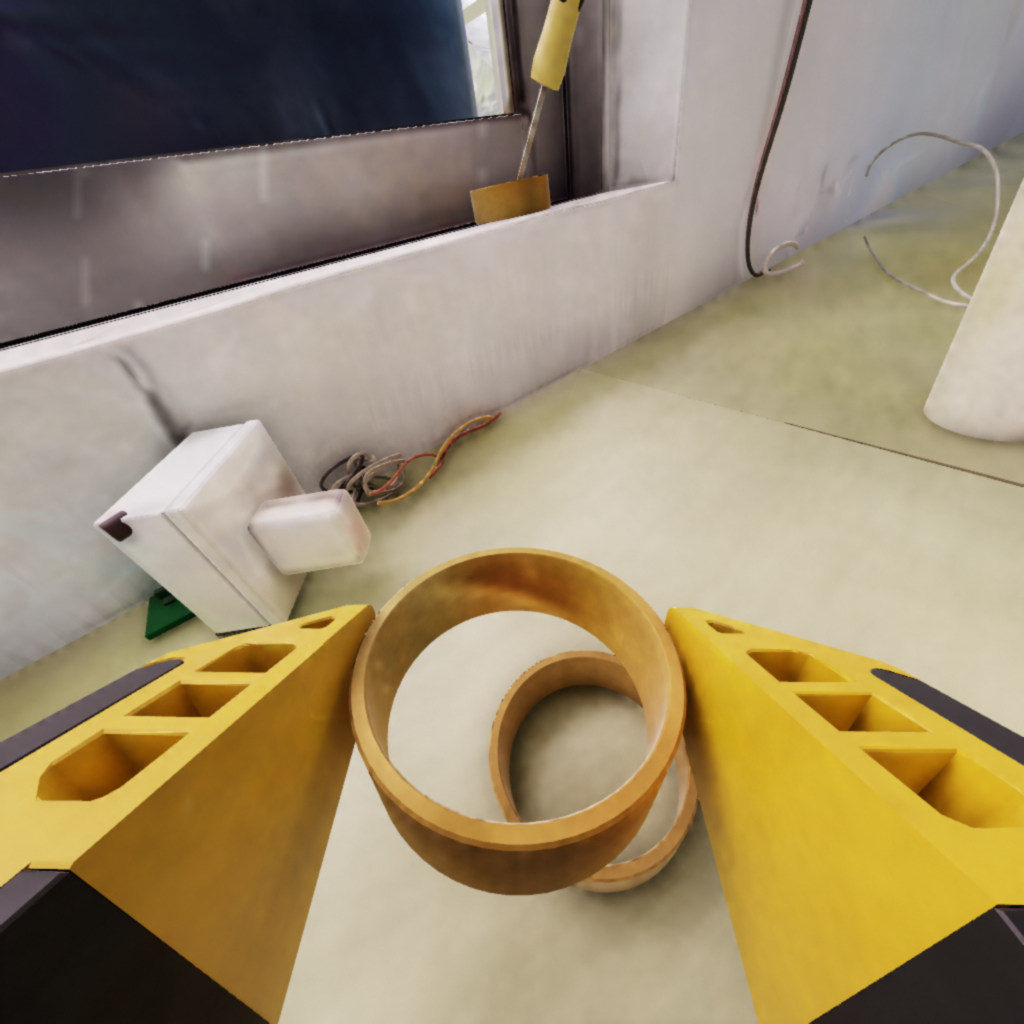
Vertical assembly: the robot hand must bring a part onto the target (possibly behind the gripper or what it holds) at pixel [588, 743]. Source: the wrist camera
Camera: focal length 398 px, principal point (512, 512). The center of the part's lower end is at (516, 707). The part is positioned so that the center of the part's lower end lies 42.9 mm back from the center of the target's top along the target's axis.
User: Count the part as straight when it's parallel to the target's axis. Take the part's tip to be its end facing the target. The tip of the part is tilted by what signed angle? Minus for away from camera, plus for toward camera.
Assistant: +6°
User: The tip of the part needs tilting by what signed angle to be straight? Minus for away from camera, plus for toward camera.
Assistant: -6°
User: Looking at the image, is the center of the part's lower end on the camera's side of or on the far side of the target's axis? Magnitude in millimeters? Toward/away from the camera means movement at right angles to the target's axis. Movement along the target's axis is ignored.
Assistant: Camera's side, 3.3 mm
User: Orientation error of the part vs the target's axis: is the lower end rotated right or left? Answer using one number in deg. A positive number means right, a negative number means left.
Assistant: -9
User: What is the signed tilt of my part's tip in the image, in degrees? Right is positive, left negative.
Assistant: -9°
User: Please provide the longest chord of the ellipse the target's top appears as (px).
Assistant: 238 px
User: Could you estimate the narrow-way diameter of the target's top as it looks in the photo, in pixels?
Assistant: 206 px
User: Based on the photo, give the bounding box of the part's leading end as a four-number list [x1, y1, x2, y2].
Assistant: [372, 603, 662, 896]
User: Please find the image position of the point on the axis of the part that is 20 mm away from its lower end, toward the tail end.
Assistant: (516, 657)
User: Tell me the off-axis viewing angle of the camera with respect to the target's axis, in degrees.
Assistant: 18 degrees
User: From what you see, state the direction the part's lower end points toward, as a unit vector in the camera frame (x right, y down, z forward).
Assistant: [0.01, 0.83, 0.56]
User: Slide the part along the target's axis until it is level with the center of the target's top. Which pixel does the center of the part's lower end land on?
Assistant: (536, 765)
